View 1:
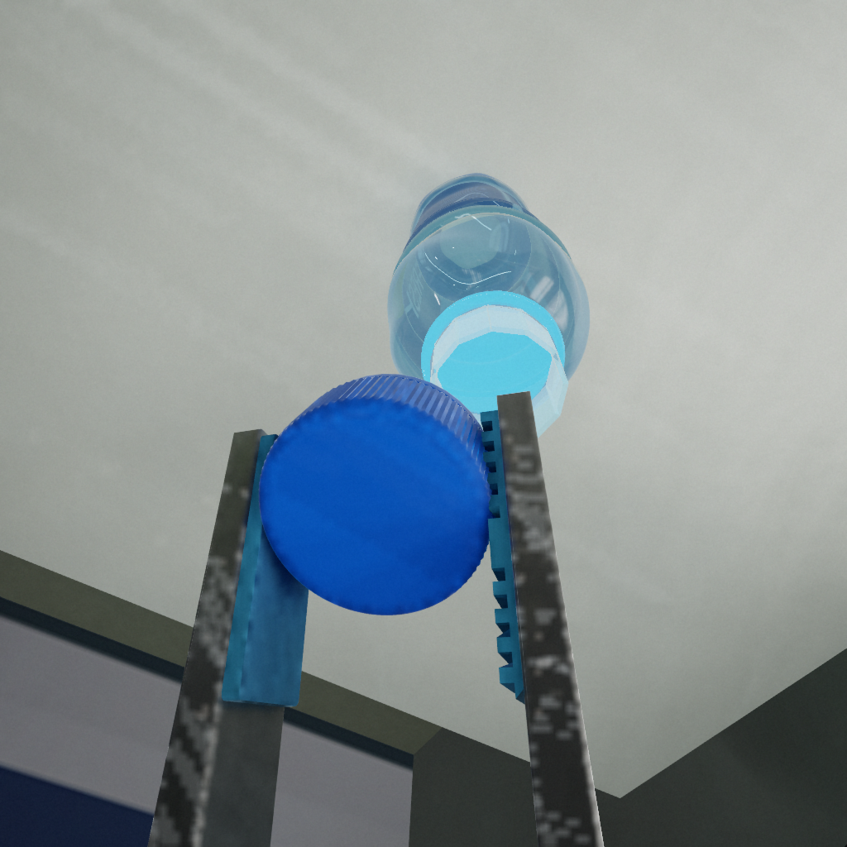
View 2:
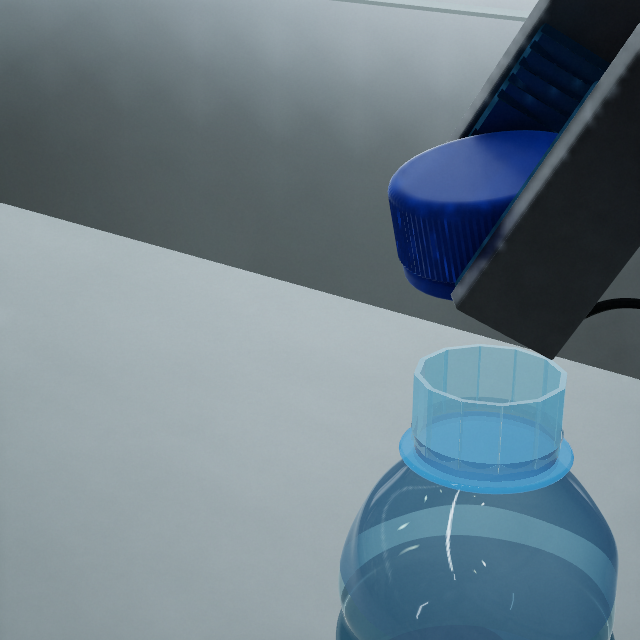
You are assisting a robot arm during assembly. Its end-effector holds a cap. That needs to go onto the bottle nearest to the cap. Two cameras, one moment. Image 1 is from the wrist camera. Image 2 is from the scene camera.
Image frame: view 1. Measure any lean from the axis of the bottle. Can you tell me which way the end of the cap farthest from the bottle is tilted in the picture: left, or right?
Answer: Left
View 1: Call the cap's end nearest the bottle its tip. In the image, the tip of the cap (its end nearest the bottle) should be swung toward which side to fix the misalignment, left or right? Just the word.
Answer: left
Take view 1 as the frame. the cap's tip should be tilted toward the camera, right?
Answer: yes
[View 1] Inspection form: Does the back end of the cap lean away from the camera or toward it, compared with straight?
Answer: The back end leans 11.5° toward the camera.
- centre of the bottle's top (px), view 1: (497, 392)
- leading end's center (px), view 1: (394, 470)
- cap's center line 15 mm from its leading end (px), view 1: (376, 503)
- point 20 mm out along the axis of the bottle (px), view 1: (504, 431)
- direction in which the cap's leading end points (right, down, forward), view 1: [0.16, -0.31, 0.94]
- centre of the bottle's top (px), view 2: (490, 373)
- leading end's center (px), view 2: (501, 257)
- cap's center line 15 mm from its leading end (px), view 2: (491, 190)
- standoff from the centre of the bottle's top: 0.036 m
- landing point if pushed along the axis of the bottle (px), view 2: (491, 416)
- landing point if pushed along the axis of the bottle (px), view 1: (406, 391)
